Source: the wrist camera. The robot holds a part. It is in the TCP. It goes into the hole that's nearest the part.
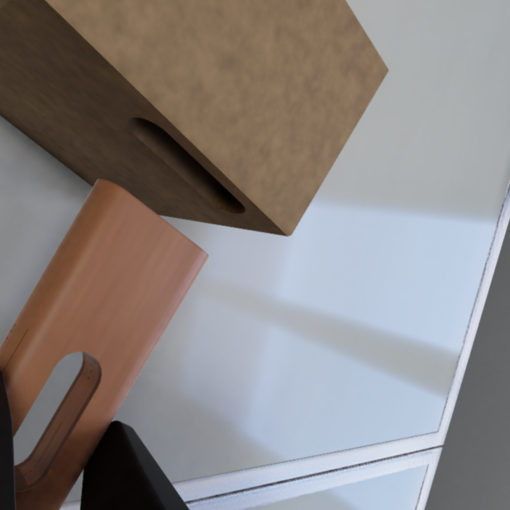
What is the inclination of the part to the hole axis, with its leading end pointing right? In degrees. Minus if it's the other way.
0
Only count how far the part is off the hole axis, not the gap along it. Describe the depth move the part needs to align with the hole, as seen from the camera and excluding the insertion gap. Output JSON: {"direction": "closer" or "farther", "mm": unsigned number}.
{"direction": "closer", "mm": 6.5}
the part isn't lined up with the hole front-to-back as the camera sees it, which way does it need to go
forward, toward the camera
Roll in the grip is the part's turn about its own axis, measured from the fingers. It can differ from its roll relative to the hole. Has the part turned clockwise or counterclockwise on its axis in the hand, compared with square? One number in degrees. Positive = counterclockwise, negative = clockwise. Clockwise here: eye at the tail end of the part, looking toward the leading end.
2
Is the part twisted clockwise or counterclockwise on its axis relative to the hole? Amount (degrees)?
2° counterclockwise
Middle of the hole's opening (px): (188, 169)
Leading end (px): (155, 220)
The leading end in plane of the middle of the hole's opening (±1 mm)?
No
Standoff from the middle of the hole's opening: 9.9 mm
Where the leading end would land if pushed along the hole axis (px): (180, 177)
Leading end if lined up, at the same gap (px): (161, 215)
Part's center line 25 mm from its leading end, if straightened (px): (91, 328)
